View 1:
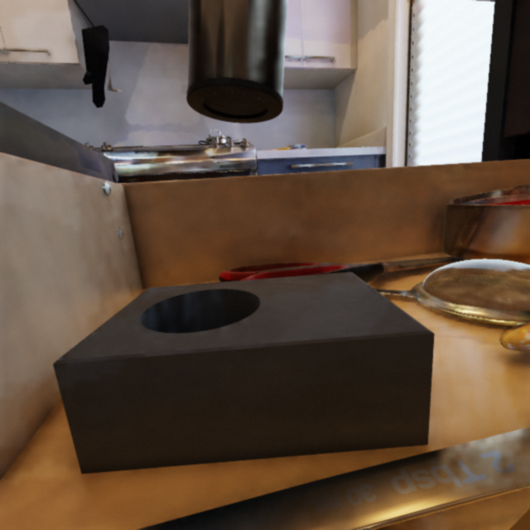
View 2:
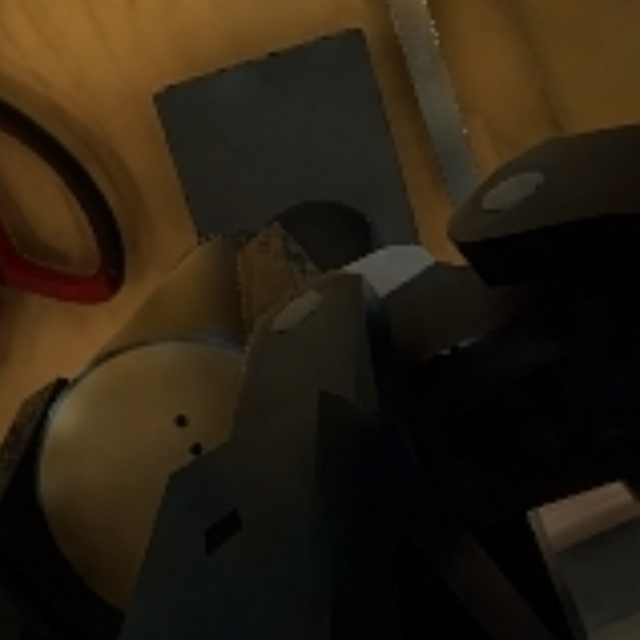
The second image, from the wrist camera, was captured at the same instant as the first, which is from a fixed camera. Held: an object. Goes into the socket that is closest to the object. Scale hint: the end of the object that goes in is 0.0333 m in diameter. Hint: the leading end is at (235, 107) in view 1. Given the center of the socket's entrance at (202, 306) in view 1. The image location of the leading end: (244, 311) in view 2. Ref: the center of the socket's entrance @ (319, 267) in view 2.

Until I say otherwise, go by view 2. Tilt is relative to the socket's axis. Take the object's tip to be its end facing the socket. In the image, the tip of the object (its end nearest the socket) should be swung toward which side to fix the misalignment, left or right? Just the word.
left
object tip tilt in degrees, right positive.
4
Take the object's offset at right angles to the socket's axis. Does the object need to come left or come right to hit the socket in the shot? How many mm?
Right, 19.8 mm
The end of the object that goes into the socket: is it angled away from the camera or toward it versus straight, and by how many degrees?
Away from the camera, 7°
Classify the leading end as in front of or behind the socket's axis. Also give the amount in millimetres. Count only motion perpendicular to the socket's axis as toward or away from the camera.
15.6 mm in front
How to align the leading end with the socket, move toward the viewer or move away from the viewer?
away
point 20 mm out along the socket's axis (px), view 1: (194, 247)
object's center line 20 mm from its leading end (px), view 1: (237, 44)
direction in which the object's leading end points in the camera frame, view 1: [-0.05, 0.99, 0.15]
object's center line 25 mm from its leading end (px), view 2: (234, 344)
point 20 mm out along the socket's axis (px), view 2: (328, 288)
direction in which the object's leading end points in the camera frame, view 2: [0.12, -0.09, 0.99]
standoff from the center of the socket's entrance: 65.7 mm
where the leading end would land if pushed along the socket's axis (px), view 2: (236, 235)
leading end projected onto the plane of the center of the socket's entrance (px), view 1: (251, 286)
